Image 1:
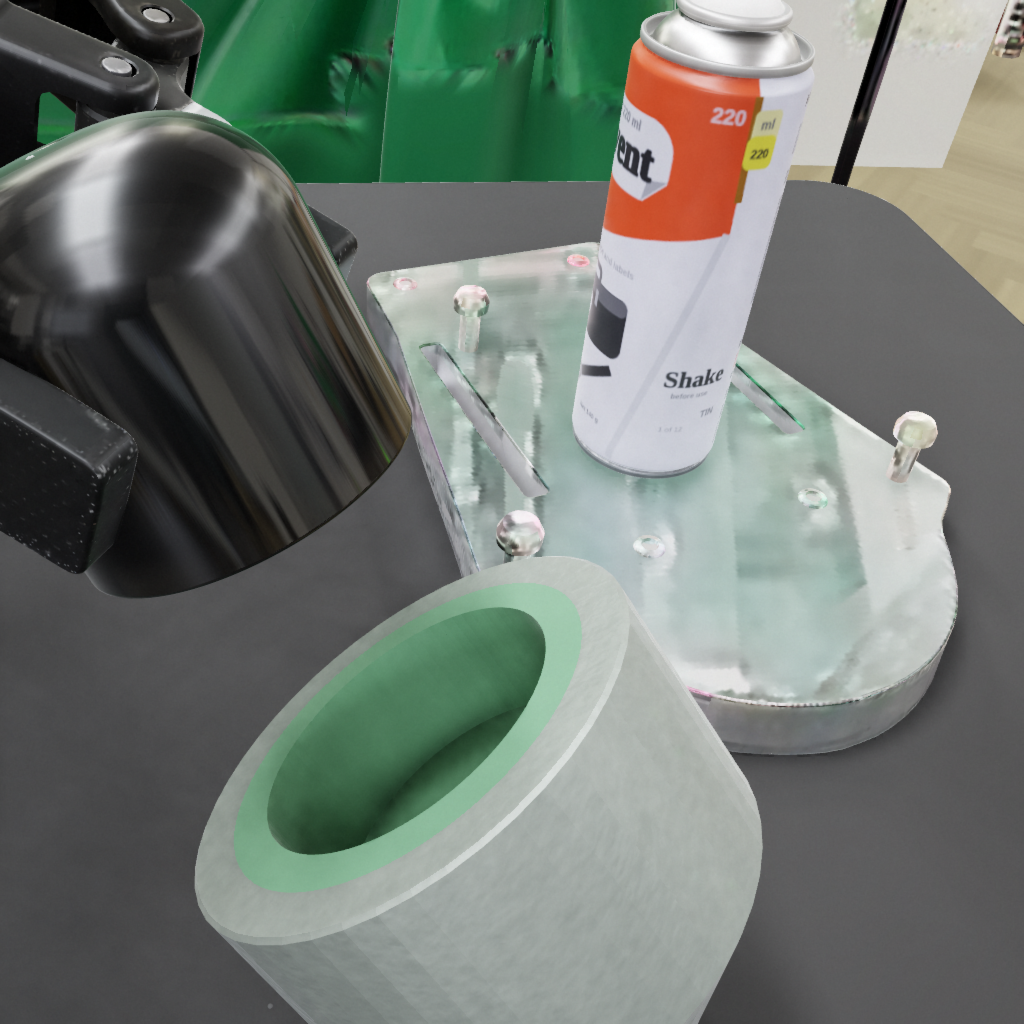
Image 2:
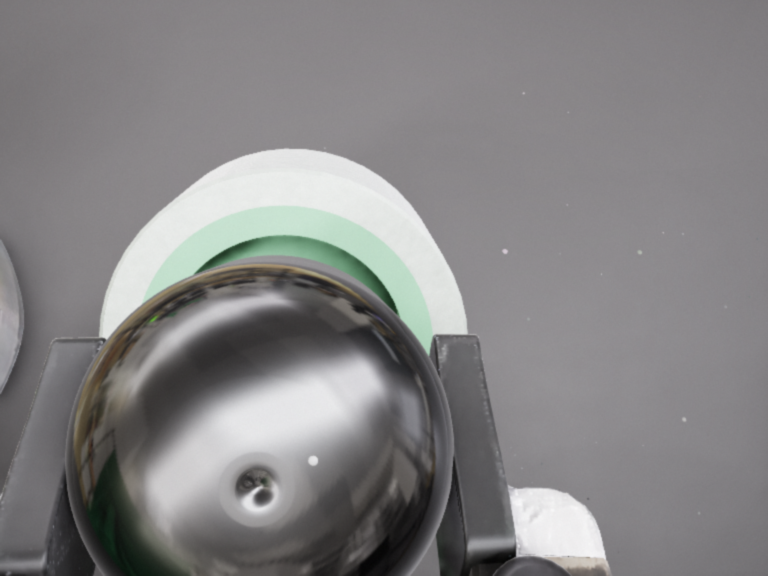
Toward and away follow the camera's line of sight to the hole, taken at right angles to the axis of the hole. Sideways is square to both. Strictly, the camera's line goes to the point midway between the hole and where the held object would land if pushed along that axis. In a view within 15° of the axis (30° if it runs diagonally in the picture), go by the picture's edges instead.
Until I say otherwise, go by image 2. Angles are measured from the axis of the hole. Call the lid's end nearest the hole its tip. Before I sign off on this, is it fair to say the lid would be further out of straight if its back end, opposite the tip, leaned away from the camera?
No
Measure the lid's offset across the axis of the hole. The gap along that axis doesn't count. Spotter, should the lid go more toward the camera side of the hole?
No
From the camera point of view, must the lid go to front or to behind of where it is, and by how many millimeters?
To behind, 7.7 mm
